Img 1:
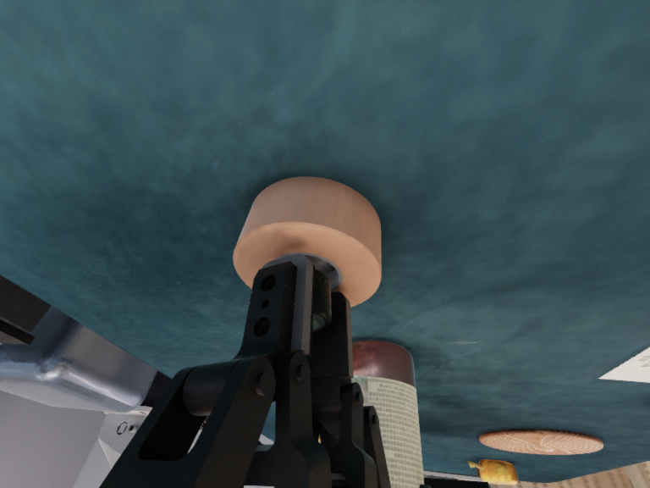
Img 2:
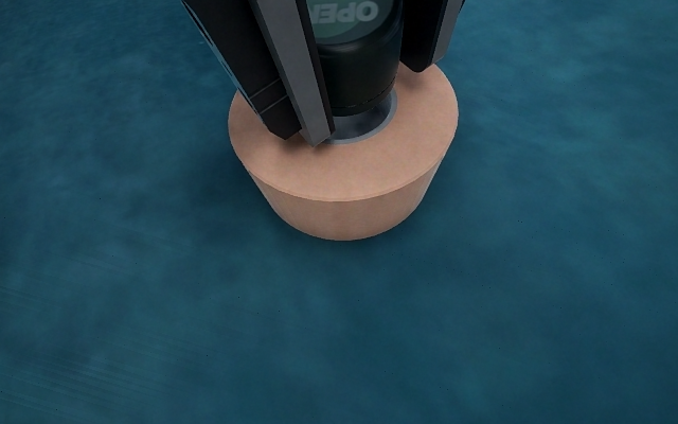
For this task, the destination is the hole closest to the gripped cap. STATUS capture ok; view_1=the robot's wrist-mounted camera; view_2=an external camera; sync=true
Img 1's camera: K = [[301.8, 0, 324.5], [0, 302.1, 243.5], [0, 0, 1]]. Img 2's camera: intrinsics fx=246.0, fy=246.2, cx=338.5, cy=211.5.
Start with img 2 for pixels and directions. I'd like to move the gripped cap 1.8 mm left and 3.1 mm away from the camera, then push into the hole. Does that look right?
Not yet. That move goes the wrong way. Swing the gripped cap's tail end 3° right and 8° away from the camera, pivoting on its leading end. Shift the gripped cap 1.8 mm left and 3.1 mm toward the camera. Then push it straight in.
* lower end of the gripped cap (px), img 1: (297, 283)
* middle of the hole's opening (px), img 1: (306, 275)
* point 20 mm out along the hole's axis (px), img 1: (299, 313)
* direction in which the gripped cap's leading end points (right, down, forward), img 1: [-0.01, -0.80, 0.60]
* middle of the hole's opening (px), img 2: (340, 100)
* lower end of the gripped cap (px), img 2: (344, 75)
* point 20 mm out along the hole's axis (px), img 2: (335, 28)
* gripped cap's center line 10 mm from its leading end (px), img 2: (341, 42)
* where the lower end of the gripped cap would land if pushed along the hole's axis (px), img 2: (345, 92)
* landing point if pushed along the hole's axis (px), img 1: (299, 272)

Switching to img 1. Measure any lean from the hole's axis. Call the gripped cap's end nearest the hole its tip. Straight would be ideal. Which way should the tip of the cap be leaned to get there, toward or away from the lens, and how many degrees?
Away from the lens, 3°

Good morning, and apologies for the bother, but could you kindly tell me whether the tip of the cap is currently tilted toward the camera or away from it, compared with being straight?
Toward

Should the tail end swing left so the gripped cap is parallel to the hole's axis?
yes

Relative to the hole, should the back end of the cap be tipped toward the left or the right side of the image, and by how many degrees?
Toward the left side, 8 degrees

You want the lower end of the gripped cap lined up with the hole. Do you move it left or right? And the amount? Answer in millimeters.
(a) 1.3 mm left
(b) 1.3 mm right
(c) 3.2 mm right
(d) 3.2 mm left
c

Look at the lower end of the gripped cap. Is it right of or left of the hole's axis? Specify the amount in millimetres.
3.2 mm left
